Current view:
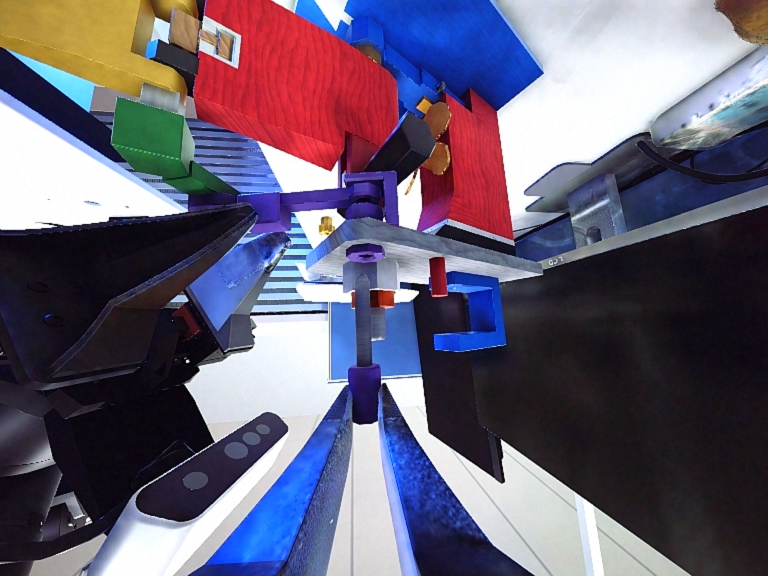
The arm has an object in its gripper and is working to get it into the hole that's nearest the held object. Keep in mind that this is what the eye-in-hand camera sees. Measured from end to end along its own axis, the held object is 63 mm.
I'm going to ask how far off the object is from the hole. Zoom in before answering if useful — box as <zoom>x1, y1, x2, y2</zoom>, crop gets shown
<zoom>280, 210, 400, 330</zoom>
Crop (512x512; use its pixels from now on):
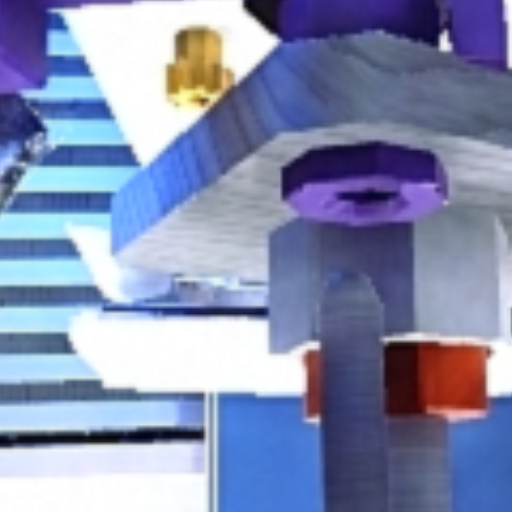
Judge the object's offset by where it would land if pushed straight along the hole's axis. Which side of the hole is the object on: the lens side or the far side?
the lens side
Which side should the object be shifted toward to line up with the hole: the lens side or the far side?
the far side
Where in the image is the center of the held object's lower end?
[348, 273]
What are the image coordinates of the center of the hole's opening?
[366, 203]
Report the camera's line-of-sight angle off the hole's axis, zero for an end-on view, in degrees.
73°
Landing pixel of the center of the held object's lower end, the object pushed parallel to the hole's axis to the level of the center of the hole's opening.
[346, 191]
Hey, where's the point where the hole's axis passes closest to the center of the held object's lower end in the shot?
[368, 281]
